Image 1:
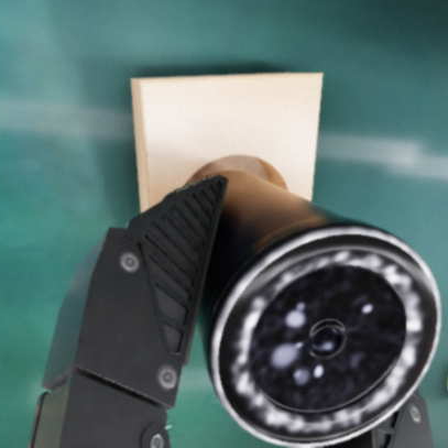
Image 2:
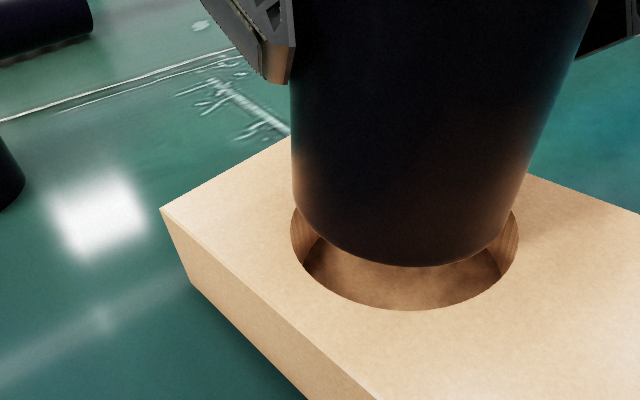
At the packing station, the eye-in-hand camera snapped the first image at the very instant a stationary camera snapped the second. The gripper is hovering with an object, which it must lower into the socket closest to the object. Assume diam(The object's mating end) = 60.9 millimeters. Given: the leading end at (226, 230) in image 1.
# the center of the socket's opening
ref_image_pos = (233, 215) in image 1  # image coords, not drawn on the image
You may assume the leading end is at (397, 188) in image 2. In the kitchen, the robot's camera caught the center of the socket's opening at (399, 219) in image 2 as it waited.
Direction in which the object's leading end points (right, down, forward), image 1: [-0.17, -0.24, 0.95]
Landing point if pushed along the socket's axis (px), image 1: (222, 227)
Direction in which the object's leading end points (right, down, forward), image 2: [-0.02, 0.76, 0.65]
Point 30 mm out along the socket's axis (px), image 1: (257, 239)
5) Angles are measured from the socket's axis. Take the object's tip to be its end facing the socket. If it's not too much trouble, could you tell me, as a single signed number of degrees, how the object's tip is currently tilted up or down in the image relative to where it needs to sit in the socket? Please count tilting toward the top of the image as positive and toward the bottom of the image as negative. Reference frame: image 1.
-6°
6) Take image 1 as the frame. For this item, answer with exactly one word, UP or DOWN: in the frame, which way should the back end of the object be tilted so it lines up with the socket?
DOWN
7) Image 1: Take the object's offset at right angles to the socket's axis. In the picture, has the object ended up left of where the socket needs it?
Yes
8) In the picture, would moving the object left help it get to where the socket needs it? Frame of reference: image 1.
No
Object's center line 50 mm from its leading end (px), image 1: (262, 270)
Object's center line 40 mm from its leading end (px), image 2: (421, 53)
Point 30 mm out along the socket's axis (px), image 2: (402, 126)
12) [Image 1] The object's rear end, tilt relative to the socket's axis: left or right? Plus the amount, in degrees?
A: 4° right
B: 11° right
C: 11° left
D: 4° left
D
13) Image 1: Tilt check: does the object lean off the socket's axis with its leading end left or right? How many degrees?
Right, 4°
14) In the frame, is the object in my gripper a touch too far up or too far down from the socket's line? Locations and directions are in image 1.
down
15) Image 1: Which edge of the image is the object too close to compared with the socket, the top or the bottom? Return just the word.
bottom
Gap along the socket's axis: 5.1 mm
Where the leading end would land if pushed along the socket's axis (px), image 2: (396, 201)
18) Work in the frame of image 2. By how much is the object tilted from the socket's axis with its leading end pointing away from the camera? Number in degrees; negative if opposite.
0
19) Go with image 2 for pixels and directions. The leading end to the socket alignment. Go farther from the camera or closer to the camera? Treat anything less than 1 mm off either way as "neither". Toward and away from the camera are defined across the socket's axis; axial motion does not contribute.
Closer
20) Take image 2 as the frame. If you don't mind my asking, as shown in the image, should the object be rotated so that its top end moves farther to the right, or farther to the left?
Its top end should move 7° farther to the left.
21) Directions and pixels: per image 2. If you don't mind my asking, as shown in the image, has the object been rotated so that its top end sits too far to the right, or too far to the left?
Its top end sits 7° too far to the right.
